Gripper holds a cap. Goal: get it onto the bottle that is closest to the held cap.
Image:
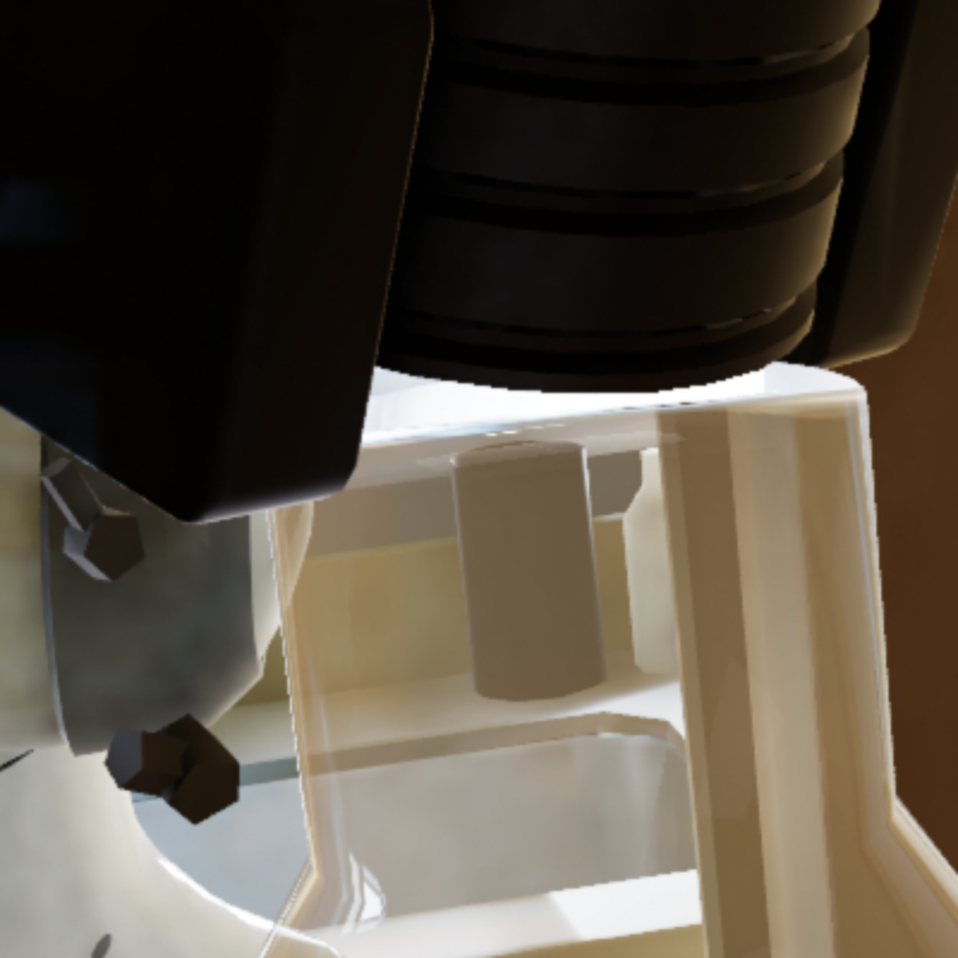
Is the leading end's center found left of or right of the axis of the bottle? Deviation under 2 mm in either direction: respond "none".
left
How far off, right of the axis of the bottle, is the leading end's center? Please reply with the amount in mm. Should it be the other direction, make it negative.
-3.6
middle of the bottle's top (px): (562, 421)
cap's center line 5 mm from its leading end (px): (476, 135)
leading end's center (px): (457, 251)
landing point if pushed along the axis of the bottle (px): (475, 420)
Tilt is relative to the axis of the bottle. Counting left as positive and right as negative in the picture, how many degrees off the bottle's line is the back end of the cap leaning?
-15°
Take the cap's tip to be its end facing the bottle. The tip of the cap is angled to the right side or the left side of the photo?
It is angled to the left side.
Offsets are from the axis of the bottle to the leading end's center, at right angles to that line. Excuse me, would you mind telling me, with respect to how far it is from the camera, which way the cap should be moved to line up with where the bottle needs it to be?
Nearer the camera
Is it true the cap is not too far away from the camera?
No
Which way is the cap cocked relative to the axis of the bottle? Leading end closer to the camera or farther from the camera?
farther
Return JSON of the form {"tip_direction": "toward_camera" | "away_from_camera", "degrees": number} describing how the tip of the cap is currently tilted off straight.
{"tip_direction": "away_from_camera", "degrees": 12}
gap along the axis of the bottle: 7.1 mm
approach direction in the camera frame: [0.10, 0.94, 0.32]
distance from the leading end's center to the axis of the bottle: 4.1 mm
